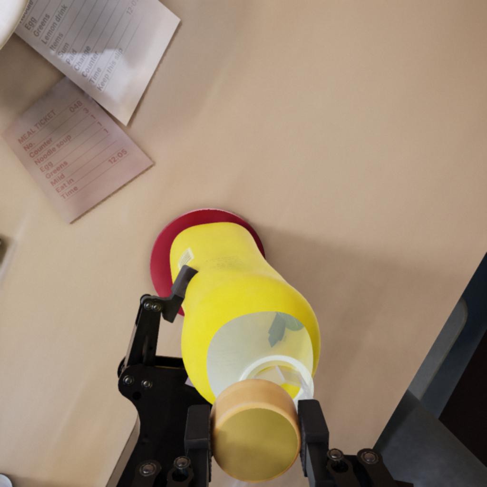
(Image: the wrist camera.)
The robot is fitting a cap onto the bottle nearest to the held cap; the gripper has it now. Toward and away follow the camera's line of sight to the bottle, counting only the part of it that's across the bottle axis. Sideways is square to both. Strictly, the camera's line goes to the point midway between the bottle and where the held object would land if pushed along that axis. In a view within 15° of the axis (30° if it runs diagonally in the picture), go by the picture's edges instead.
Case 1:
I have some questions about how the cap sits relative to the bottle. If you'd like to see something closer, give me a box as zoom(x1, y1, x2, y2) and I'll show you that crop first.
zoom(100, 237, 350, 487)
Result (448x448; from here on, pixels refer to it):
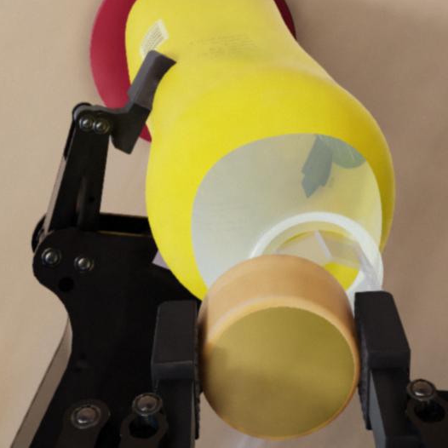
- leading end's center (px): [275, 323]
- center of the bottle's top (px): [329, 312]
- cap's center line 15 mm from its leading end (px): [280, 368]
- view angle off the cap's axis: 33°
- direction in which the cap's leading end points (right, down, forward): [-0.04, -0.24, 0.97]
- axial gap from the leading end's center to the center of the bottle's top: 3.8 mm
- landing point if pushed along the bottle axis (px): [271, 313]
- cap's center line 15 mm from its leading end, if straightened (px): [291, 366]

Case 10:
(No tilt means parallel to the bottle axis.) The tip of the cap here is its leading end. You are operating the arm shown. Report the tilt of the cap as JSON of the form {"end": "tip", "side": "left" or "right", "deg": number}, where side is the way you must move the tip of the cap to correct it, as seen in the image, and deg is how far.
{"end": "tip", "side": "left", "deg": 8}

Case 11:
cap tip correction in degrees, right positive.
-8

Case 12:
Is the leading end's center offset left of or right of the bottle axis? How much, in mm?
left, 11.2 mm

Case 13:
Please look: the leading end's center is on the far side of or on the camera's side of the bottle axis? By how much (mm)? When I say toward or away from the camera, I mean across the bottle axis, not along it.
camera's side, 5.6 mm
